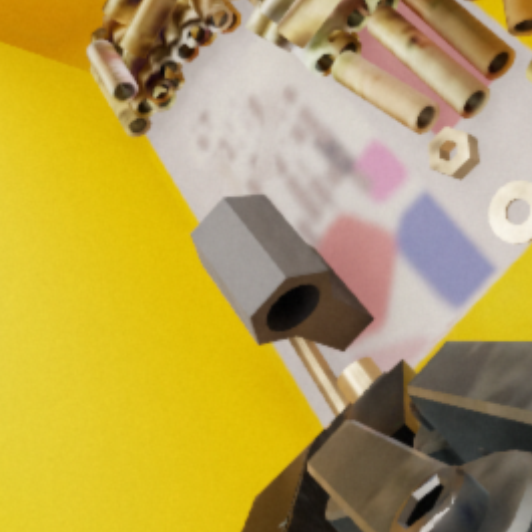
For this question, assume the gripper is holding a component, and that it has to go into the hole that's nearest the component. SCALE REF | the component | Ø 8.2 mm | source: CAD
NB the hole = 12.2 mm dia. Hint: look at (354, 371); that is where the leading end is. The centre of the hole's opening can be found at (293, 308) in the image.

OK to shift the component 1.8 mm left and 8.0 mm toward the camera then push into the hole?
No. Swing the component's back end 5° toward the camera, pivoting on its leading end. Then make that move, and slide it straight in.
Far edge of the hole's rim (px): (303, 321)
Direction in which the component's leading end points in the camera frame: [-0.57, -0.64, 0.52]
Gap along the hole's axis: 14.9 mm
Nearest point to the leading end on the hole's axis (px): (335, 362)
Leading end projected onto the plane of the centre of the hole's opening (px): (313, 319)
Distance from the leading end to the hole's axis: 8.2 mm
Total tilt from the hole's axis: 6°
